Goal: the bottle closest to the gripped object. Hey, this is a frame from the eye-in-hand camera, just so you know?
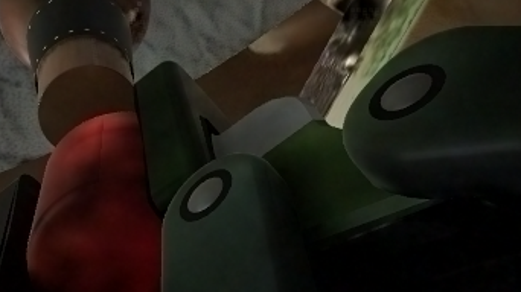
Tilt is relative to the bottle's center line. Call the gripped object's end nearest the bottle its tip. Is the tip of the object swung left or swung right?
It's swung right.

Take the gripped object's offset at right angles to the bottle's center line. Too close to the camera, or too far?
Too close.

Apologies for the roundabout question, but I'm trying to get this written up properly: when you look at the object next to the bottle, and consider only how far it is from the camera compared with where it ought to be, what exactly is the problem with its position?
It's too close to the camera

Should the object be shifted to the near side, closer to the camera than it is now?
No

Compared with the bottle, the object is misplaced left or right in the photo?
Right

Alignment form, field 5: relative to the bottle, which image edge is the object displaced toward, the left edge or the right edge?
Right edge
